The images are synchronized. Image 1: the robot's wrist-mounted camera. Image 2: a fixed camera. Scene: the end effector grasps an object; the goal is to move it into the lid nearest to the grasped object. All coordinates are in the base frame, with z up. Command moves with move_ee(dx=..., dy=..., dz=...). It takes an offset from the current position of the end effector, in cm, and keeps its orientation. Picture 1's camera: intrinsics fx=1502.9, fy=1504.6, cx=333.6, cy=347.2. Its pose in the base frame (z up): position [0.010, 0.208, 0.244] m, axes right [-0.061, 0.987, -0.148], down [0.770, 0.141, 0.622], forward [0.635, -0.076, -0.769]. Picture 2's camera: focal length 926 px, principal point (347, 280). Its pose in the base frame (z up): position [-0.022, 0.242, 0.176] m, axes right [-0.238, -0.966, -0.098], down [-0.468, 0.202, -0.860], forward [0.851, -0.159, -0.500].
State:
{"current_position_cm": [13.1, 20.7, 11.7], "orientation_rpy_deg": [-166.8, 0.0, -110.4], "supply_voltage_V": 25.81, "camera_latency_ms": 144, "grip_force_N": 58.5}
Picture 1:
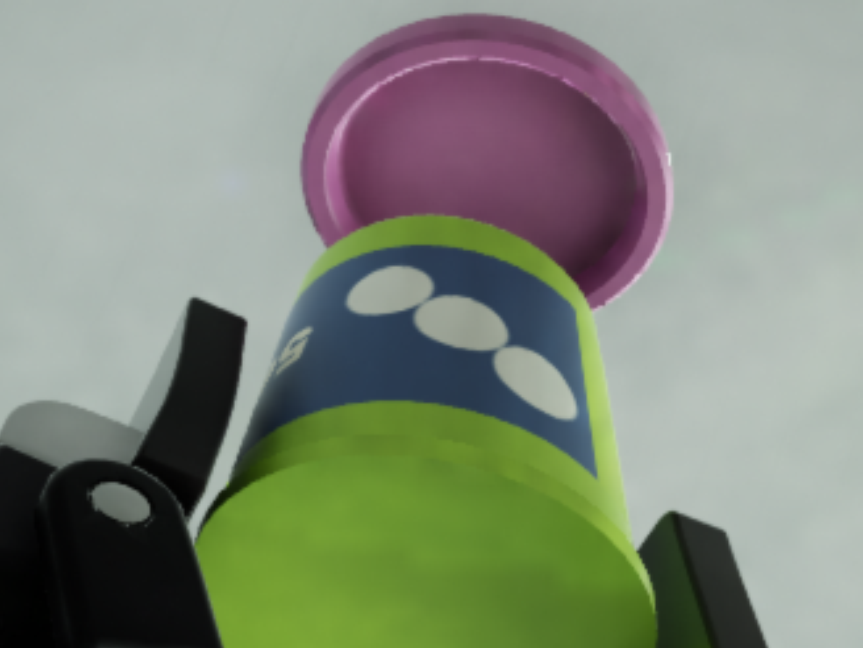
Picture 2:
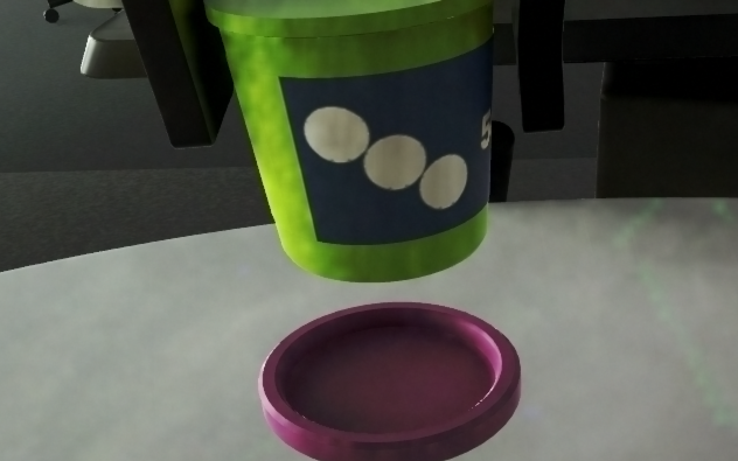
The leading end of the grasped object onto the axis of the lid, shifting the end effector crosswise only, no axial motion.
move_ee(dx=-0.3, dy=0.2, dz=0.0)
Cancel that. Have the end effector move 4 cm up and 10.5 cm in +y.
move_ee(dx=0.0, dy=10.5, dz=4.0)
